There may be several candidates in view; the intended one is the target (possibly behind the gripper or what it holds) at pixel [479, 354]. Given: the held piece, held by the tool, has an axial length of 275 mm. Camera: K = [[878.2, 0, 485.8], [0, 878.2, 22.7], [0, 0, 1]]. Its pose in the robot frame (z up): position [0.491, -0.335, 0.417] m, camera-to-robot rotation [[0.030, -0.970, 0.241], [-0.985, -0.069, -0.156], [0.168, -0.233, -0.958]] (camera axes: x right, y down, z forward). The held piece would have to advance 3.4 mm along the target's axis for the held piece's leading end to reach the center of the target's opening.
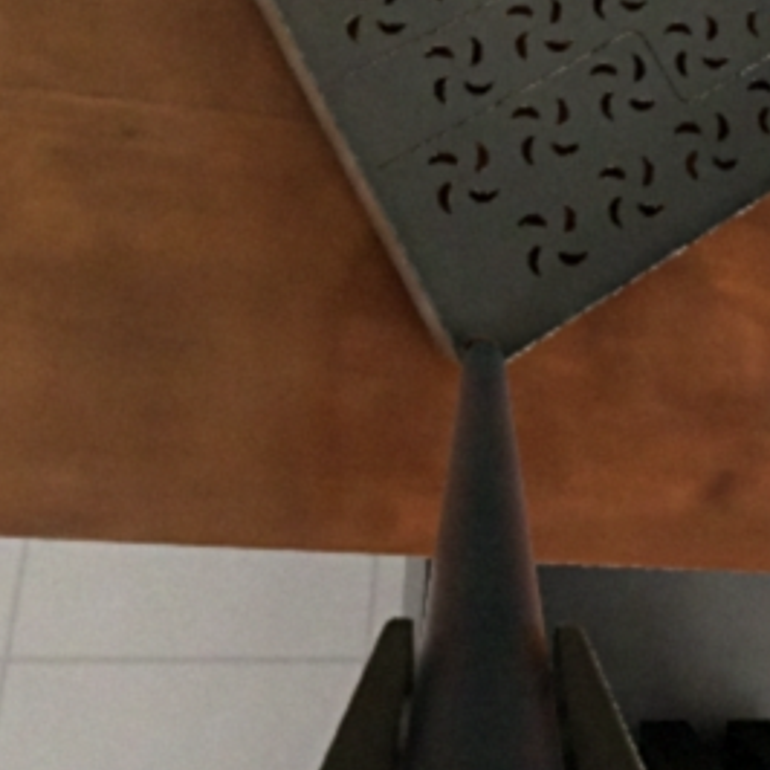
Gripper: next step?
Tilt the held piece's back end 9° to the right, pivoting on its leading end. Shift the held piece 1 mm to the left and 1 mm toward the top of the picture. Then push it straight in.

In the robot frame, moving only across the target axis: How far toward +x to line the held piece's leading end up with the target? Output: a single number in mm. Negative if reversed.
1

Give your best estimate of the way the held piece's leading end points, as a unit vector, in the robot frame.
[0.03, -0.16, -0.99]

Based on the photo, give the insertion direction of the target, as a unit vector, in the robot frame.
[0.00, 0.00, -1.00]

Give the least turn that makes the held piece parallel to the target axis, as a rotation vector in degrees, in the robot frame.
[9, 2, 0]

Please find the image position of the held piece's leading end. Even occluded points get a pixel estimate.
[483, 357]

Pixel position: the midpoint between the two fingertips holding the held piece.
[482, 656]

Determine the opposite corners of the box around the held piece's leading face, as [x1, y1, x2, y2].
[467, 340, 499, 374]

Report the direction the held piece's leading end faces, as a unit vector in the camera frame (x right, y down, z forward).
[0.00, 0.21, 0.98]

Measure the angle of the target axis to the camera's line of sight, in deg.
12

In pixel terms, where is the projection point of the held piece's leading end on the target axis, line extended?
[481, 355]

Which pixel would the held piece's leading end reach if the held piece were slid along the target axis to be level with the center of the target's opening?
[482, 356]
